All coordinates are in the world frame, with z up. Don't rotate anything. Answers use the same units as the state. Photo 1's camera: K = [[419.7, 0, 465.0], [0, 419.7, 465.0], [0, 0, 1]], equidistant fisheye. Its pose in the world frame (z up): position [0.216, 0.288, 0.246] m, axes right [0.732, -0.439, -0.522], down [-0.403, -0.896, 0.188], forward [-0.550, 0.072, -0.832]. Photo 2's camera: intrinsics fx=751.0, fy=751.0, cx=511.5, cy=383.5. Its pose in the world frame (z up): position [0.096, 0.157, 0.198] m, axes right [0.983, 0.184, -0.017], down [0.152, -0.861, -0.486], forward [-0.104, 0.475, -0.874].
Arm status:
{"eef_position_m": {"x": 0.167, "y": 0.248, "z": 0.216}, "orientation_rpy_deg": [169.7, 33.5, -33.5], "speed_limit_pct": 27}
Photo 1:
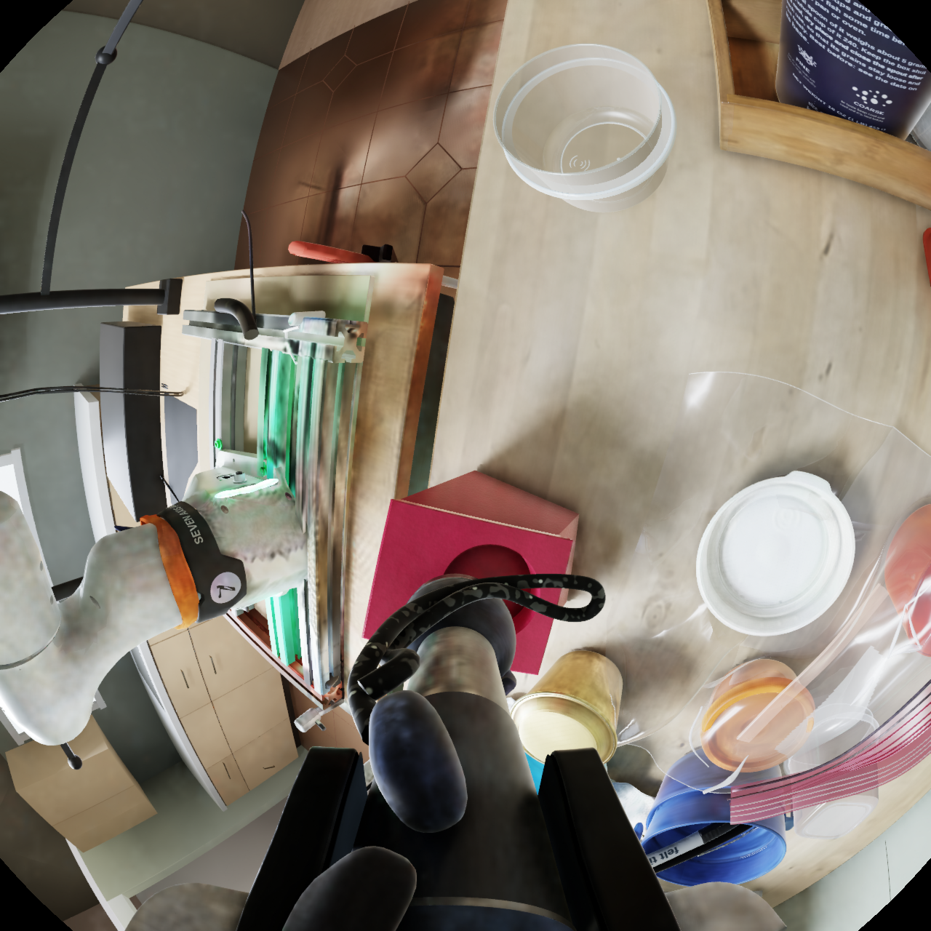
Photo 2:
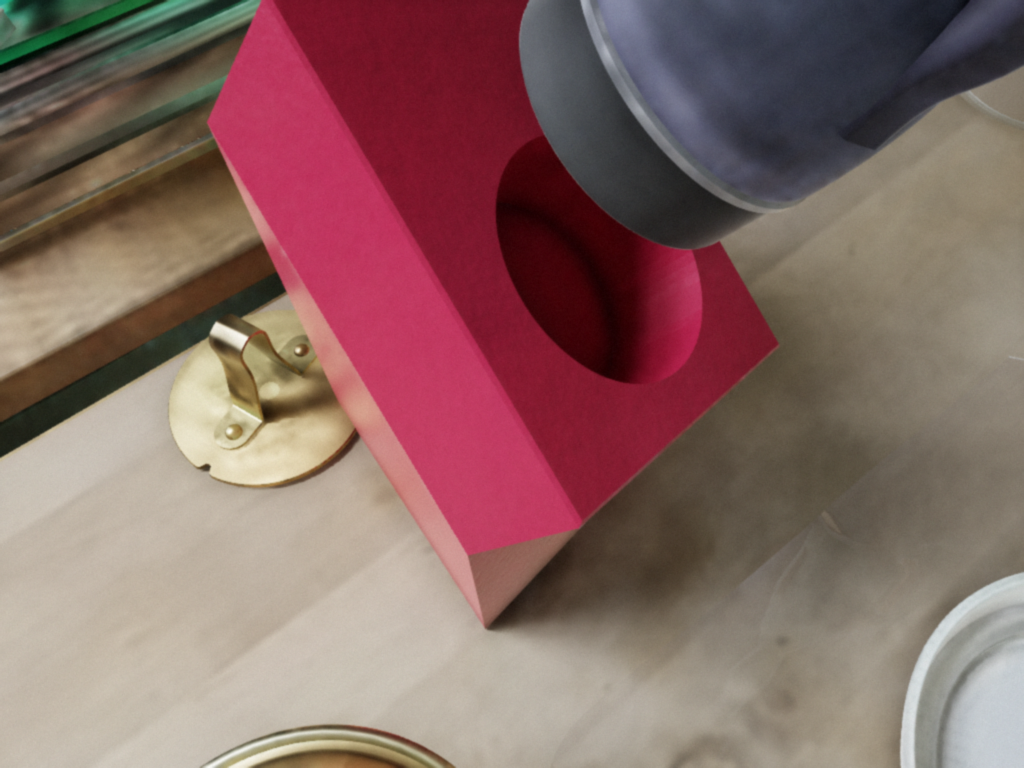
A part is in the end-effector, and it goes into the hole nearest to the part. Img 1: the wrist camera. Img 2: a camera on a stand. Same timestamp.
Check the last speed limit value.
27%
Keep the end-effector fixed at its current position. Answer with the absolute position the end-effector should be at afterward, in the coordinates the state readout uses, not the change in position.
{"x": 0.167, "y": 0.248, "z": 0.216}
